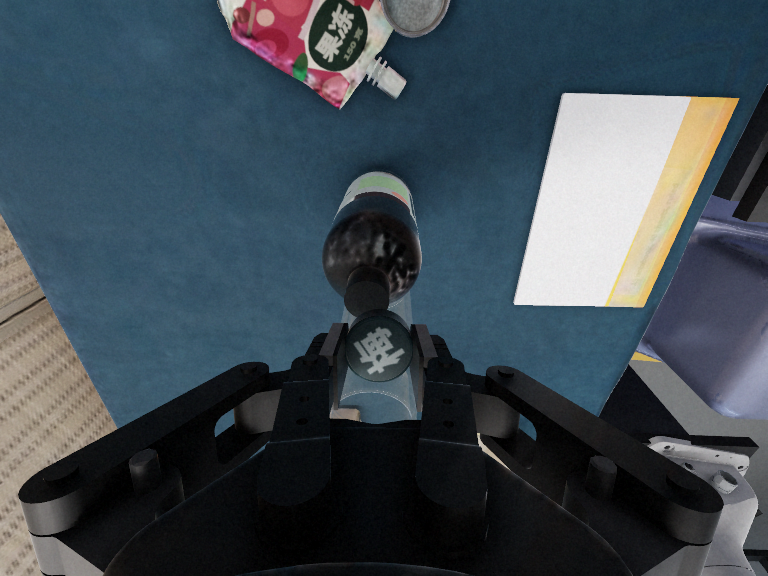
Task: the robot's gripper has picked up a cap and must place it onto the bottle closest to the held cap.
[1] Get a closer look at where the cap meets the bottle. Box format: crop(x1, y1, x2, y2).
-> crop(290, 270, 430, 410)
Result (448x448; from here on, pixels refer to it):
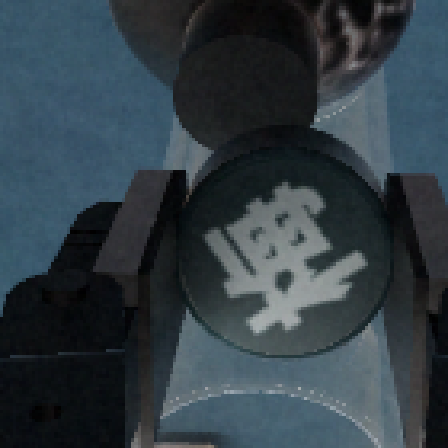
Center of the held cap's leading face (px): [285, 224]
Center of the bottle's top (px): [245, 99]
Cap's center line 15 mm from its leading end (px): [284, 259]
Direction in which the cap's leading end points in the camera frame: [0.00, -0.16, 0.99]
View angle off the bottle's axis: 33°
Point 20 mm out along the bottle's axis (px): [236, 170]
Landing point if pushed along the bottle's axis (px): [290, 119]
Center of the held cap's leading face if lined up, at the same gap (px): [233, 201]
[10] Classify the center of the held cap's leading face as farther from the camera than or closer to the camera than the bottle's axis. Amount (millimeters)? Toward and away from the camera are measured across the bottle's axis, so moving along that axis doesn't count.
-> Farther, 3.3 mm
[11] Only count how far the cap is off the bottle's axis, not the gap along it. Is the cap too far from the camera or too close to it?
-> Too far from the camera, by 3.3 mm.
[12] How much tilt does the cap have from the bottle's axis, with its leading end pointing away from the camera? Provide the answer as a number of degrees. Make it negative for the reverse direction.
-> 21
